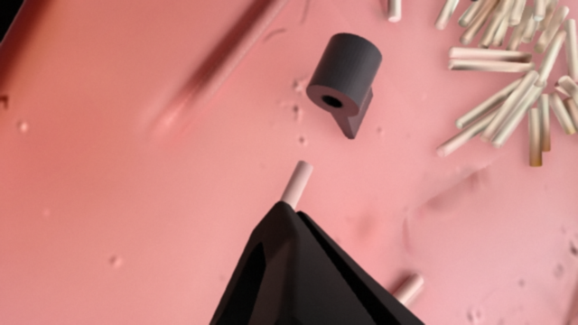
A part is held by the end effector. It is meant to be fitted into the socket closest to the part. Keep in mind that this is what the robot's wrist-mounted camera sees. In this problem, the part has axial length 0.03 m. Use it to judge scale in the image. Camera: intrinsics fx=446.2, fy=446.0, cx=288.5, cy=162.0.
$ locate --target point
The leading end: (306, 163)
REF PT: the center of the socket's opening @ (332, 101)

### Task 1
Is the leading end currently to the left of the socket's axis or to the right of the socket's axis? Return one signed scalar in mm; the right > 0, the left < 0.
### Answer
+0.7
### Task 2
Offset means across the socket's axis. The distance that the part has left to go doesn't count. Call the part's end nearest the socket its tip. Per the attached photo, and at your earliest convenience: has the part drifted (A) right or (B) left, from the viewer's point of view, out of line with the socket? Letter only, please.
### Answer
A
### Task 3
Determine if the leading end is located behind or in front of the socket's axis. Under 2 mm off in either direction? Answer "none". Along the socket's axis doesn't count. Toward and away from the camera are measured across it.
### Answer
in front
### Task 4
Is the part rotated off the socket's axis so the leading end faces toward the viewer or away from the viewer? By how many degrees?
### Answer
4° toward
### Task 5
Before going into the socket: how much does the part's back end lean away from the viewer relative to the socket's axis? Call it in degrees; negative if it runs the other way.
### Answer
+4
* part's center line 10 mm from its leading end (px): (292, 193)
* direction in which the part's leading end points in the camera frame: [0.42, -0.89, 0.18]
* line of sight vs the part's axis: 79°
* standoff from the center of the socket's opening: 28.2 mm
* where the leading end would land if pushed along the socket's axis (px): (342, 84)
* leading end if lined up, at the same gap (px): (299, 173)
